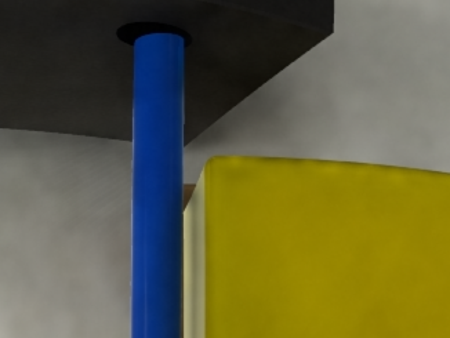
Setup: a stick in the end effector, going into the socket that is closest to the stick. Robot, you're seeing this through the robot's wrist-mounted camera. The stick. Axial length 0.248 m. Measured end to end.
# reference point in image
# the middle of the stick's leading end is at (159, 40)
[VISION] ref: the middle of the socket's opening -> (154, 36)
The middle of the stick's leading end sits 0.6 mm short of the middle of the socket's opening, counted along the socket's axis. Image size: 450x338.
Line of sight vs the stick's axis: 66.3 deg
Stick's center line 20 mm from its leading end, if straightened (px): (146, 151)
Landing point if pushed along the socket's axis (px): (159, 37)

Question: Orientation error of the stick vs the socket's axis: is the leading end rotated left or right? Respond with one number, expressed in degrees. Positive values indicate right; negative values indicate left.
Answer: -6.3

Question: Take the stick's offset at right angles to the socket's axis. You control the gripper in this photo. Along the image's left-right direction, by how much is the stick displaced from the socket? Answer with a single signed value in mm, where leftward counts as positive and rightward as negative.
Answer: -0.9 mm

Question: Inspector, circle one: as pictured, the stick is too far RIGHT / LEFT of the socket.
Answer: Right
